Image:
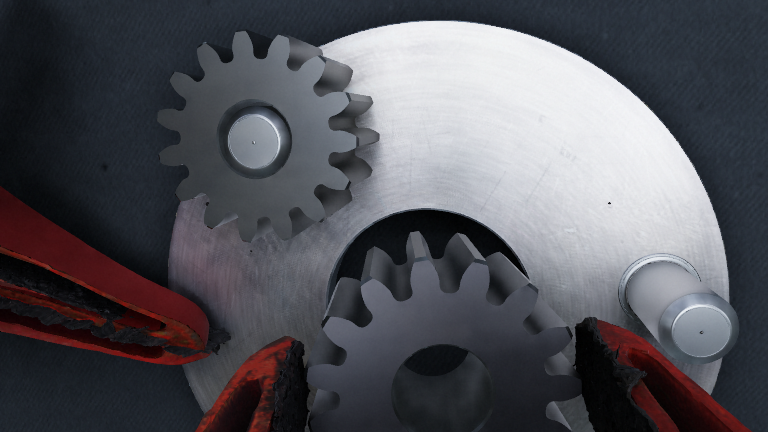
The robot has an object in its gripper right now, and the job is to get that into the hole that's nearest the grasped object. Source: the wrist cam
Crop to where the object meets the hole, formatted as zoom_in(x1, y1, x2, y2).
zoom_in(250, 42, 640, 432)
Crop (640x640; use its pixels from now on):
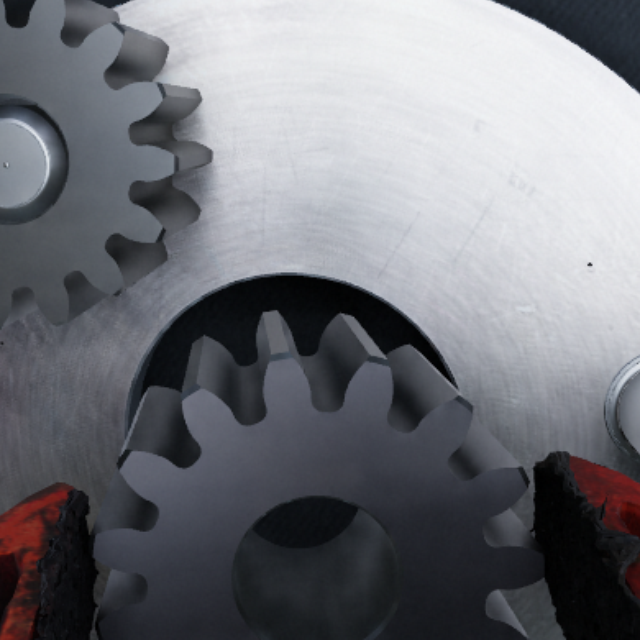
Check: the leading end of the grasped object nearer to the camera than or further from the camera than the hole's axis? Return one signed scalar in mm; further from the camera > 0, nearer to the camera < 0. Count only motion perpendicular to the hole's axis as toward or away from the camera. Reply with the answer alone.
-5.5
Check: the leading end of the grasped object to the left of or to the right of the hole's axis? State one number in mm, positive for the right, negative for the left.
2.2
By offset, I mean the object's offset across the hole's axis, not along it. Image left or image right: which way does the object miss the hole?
Image right
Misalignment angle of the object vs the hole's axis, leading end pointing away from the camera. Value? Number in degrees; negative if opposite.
4
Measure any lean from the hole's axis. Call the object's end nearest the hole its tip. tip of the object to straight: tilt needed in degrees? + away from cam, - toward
-4°
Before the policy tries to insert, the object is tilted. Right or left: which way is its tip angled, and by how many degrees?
Left, 7 degrees
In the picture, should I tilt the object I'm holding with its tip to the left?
No
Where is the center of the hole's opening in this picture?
(290, 441)
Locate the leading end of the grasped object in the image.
(298, 486)
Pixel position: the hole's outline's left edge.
(128, 402)
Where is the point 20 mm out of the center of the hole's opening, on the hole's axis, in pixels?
(278, 493)
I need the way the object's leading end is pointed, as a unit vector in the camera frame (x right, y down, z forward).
[0.01, -0.13, 0.99]
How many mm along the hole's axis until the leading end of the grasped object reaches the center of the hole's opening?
29.4 mm
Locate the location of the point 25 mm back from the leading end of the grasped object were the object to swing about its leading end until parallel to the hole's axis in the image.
(278, 587)
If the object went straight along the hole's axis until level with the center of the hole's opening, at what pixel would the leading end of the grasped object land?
(313, 411)
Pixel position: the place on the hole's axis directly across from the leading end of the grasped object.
(270, 523)
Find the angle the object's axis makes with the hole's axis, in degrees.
9°
